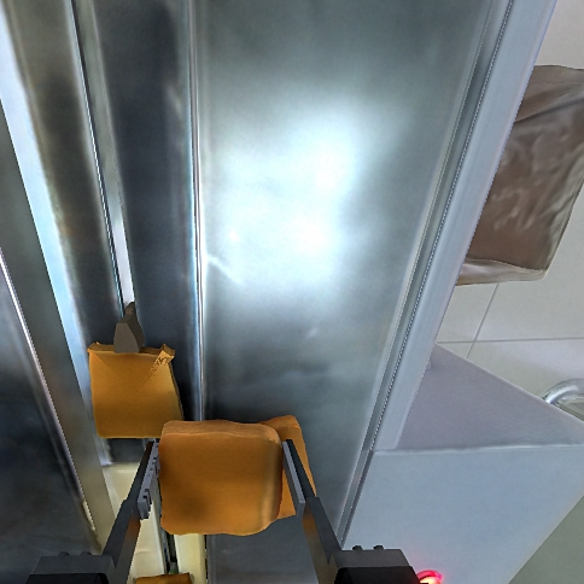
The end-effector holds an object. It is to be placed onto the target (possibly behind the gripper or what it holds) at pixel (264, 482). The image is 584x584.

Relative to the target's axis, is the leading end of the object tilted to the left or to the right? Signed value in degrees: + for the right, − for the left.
+2
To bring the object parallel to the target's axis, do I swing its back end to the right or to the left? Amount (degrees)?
Right, 2°
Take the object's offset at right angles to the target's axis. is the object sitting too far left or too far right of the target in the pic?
too far left
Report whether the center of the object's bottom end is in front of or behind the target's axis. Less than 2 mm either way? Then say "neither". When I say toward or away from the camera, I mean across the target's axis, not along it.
In front
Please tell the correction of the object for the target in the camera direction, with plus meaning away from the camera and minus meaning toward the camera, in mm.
+19.4 mm
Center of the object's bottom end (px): (220, 474)
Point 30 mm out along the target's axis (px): (272, 520)
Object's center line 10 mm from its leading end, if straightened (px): (221, 486)
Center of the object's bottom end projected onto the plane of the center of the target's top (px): (220, 468)
